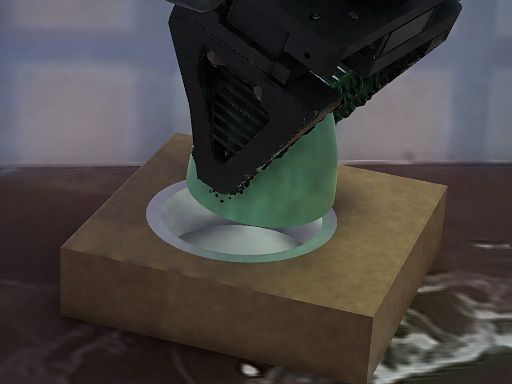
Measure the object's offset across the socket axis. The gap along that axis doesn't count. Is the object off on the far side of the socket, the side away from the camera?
Yes

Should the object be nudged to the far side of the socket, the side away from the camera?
No

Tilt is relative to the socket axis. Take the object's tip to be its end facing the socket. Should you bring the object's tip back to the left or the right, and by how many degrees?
The right, 4°

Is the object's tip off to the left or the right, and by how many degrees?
The left, 4°

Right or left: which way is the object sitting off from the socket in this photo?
right

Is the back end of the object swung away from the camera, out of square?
No
